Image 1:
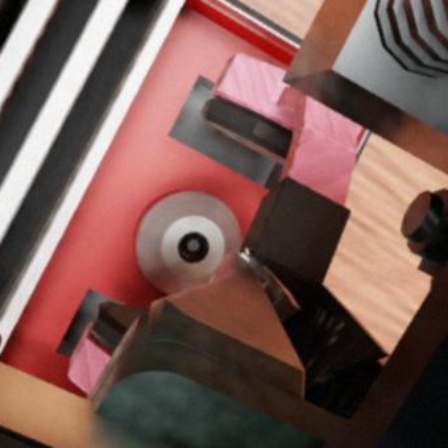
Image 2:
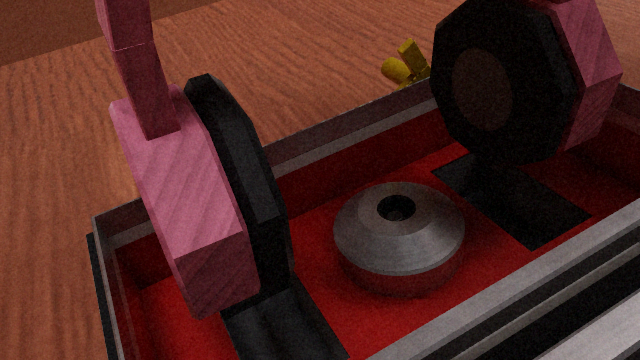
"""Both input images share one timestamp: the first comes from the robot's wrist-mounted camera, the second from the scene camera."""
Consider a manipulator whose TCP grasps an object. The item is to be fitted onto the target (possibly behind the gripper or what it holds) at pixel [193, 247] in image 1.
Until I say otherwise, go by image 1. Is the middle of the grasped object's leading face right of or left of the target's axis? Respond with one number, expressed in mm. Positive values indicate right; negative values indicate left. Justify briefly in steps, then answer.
Leading end at [207, 233], target at [193, 247]
Gap along the axis ≈ 8.1 mm
Pushed straight on, it lands at [202, 230]
Its miss has a component of 9.0 px right
Scale that way ≈ 2.86 px/mm
Offset = 9.0 / 2.86 = 3.1 mm
Answer: 3.1
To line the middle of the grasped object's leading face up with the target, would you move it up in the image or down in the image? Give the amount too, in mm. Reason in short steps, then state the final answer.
Leading end at [207, 233], target at [193, 247]
Gap along the axis ≈ 8.1 mm
Pushed straight on, it lands at [202, 230]
Its miss has a component of 16.9 px up in the image
Scale that way ≈ 2.87 px/mm
Offset = 16.9 / 2.87 = 5.9 mm
Answer: 5.9 mm down
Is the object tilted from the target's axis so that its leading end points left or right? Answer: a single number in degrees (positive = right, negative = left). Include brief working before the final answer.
Leading end at [207, 233]
30 mm back along its center line: [218, 247]
If it were straight, that would be at [228, 246]
The difference has a component of 9.8 px left
At about 3.26 px/mm, that's 9.8 / 3.26 = 3.0 mm
Its back end leans asin(3.0 / 30) = 6° that way, so its leading end points right
Answer: 6
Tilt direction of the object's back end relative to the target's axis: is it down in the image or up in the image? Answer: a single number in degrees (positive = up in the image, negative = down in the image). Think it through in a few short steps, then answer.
Leading end at [207, 233]
30 mm back along its center line: [218, 247]
If it were straight, that would be at [228, 246]
The difference has a component of 0.7 px down in the image
At about 3.3 px/mm, that's 0.7 / 3.3 = 0.2 mm
Its back end leans asin(0.2 / 30) = 0° that way
Answer: 0
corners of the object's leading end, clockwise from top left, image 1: [254, 75], [309, 106], [160, 387], [103, 362]
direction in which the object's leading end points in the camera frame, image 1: [-0.20, -0.10, 0.97]
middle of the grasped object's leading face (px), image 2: [374, 196]
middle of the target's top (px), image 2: [396, 207]
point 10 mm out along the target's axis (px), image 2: [394, 180]
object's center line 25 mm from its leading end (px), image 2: [375, 119]
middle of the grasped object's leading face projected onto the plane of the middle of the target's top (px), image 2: [376, 217]
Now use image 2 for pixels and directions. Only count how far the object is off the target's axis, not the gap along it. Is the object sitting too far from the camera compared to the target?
No
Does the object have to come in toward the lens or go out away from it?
out
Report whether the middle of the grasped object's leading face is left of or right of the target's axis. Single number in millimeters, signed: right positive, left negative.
-5.8
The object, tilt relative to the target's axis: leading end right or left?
left
